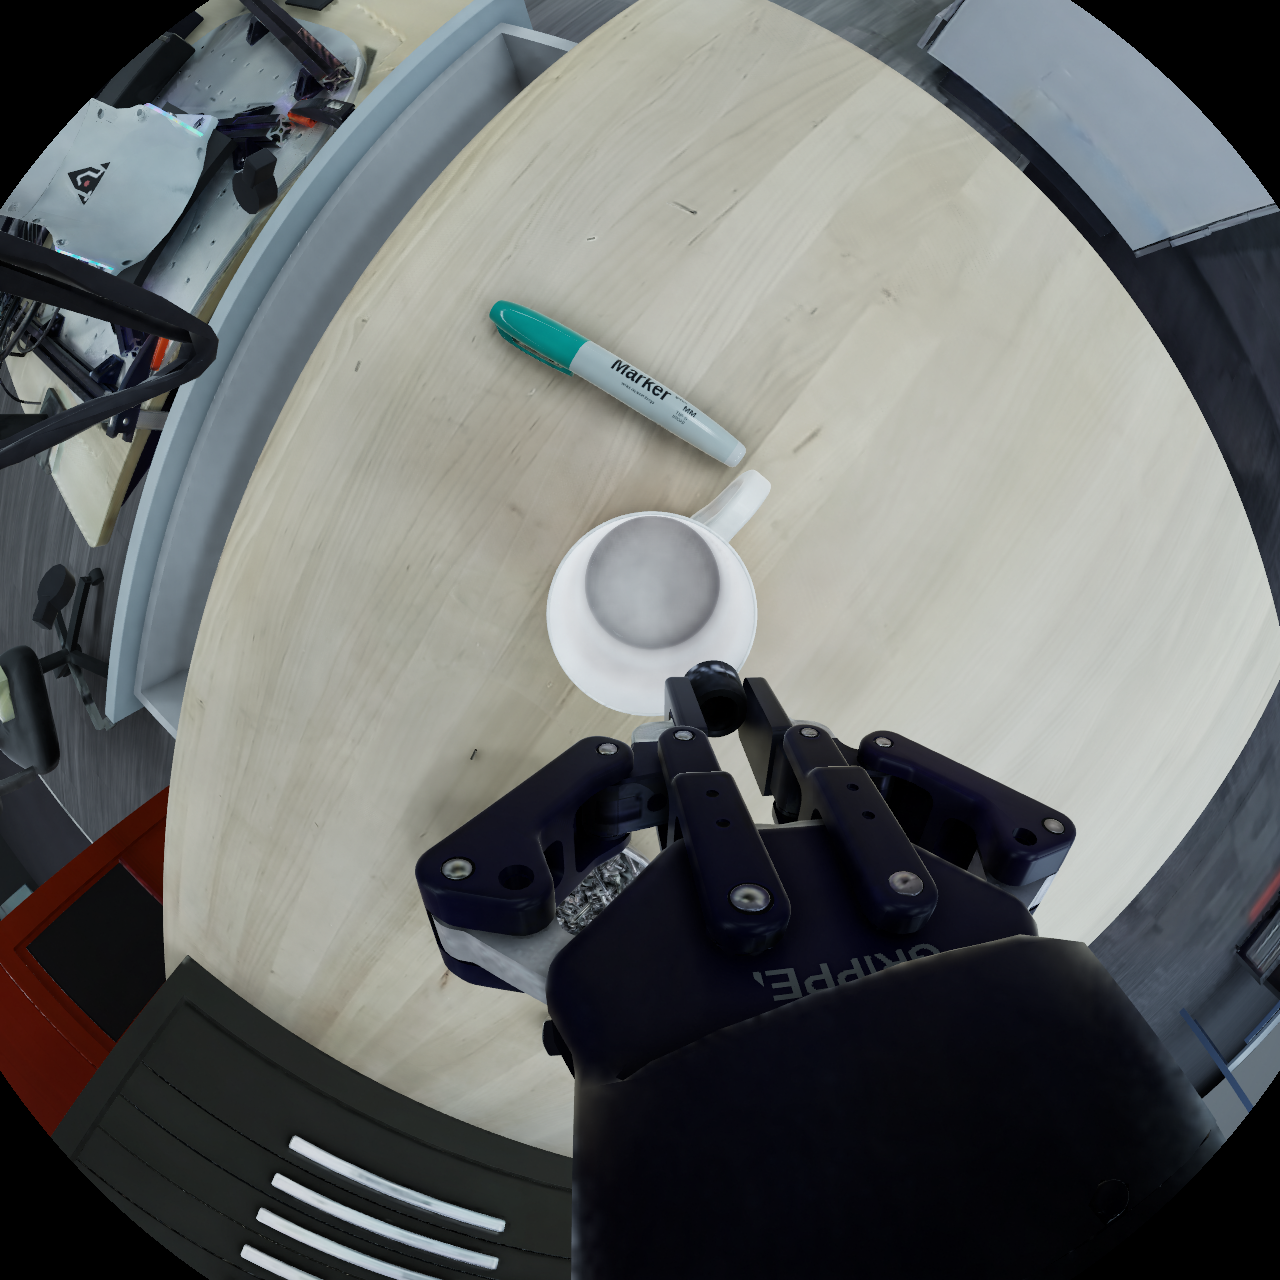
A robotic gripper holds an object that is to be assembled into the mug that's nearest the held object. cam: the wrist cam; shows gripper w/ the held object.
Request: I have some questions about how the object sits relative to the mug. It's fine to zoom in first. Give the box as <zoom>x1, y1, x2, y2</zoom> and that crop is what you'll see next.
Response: <zoom>570, 460, 1030, 920</zoom>
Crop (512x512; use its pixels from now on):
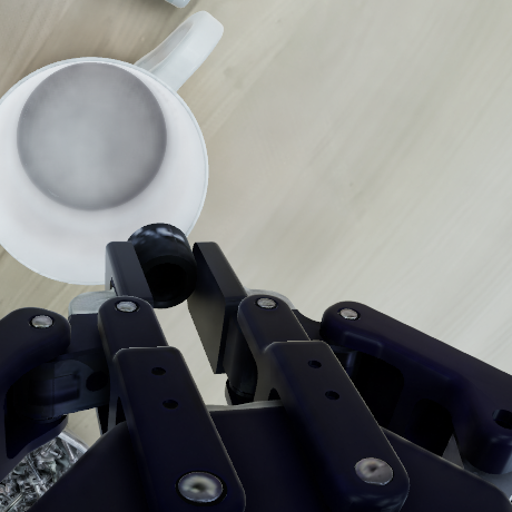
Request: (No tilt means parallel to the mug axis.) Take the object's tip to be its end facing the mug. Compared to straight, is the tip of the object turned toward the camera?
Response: Yes
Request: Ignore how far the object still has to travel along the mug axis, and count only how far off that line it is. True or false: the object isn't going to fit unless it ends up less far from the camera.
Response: True
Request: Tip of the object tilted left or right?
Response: Left
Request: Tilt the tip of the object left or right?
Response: Right
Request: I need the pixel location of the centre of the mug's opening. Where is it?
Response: (91, 176)
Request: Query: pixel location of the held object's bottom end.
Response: (156, 252)
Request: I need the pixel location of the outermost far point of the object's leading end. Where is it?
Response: (159, 279)
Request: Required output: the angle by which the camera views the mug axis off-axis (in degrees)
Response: 14
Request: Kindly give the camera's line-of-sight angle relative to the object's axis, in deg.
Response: 32
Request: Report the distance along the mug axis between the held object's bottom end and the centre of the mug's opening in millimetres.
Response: Unclear from nearly end-on: probably 0 to 15 mm. A look from the side would help.
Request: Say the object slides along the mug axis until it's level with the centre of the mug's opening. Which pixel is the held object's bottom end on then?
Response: (154, 245)
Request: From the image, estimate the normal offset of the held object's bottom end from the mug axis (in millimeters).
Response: 29.8
